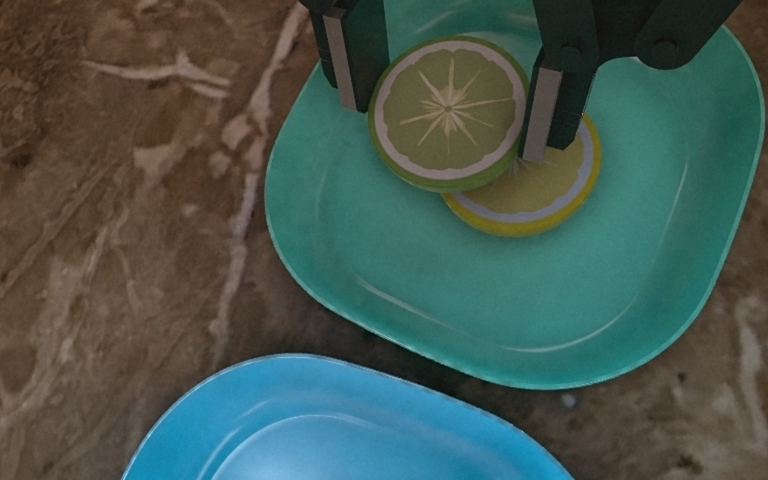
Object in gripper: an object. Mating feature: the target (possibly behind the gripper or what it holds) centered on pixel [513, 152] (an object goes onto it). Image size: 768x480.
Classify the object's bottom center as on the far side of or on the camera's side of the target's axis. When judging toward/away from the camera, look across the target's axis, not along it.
far side
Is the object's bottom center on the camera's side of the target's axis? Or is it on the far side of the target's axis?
far side
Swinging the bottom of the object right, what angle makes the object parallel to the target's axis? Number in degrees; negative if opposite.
-1
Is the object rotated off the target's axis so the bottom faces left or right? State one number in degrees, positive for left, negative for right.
-1
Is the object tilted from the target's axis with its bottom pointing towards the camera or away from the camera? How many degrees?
6° away
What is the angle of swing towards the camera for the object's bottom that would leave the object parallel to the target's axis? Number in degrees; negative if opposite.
6
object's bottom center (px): (451, 120)
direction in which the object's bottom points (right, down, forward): [0.22, 0.25, 0.94]
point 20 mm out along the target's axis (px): (514, 118)
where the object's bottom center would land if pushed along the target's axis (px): (452, 128)
